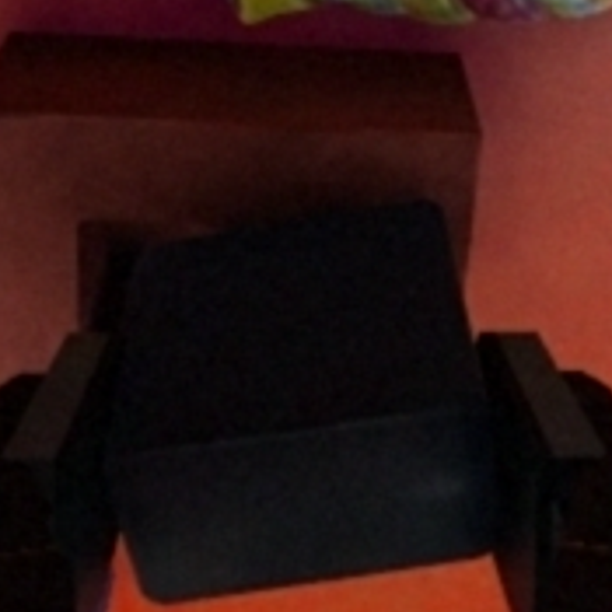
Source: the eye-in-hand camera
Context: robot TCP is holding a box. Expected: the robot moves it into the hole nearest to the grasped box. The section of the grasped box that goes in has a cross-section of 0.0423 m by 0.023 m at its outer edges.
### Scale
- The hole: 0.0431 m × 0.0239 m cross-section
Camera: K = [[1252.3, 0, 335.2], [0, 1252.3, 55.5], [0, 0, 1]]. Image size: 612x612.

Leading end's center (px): (302, 286)
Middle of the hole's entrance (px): (230, 300)
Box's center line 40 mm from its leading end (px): (304, 491)
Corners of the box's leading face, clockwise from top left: (141, 242), (434, 192), (457, 329), (178, 376)
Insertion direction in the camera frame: [-0.02, -0.38, 0.93]
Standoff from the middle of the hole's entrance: 2.5 mm
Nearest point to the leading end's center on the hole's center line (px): (229, 310)
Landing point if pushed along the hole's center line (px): (302, 277)
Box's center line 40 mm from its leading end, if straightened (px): (299, 487)

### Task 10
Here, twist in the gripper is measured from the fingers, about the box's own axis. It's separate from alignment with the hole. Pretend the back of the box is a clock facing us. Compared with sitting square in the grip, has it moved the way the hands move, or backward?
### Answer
It has moved backward, 11°.

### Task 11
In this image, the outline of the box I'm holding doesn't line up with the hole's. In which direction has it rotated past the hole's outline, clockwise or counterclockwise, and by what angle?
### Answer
Counterclockwise, 13°.

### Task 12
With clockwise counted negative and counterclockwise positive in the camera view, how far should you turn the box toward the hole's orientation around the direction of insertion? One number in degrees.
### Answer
-13°

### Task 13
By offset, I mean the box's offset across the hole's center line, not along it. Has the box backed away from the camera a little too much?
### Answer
No

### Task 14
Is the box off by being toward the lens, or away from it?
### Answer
Toward the lens, 4.5 mm.
